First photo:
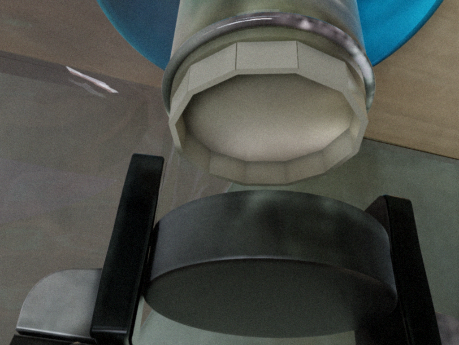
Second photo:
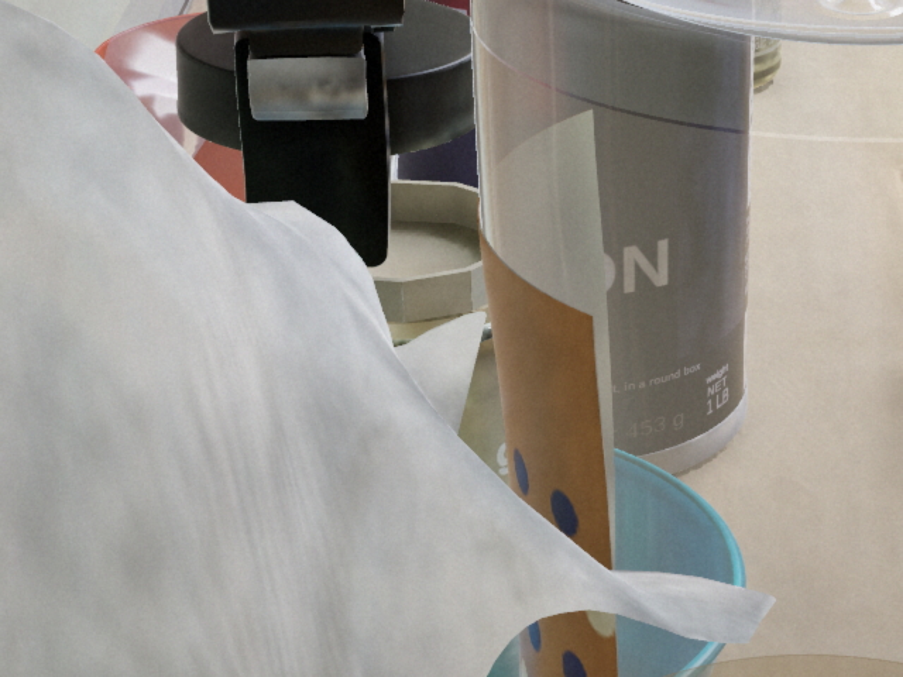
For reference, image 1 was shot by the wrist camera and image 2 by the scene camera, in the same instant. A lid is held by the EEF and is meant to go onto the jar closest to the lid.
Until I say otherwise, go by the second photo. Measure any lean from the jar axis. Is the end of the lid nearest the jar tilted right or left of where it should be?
left
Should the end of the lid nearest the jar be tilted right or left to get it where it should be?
right
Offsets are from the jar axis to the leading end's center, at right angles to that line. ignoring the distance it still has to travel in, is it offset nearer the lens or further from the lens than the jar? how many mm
nearer the lens, 2.7 mm
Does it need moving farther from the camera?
Yes.
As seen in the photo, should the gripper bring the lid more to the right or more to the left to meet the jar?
It should bring it more to the right.
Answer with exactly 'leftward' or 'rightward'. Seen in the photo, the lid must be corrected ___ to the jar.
rightward
